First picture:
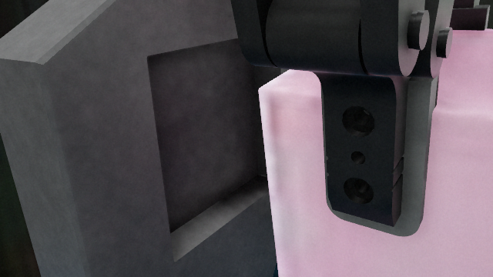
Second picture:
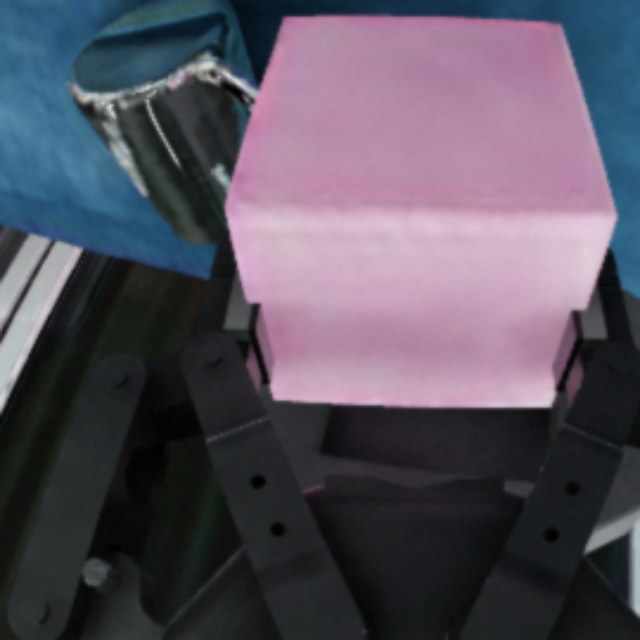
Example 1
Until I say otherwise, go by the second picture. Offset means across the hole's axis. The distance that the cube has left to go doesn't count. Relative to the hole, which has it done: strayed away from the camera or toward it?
away

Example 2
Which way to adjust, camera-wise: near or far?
Near.

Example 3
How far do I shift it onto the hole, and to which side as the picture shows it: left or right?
11.3 mm to the right

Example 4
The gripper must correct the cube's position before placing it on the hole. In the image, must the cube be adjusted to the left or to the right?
To the right

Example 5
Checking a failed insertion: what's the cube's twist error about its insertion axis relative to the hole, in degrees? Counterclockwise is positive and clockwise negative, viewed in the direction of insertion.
7°
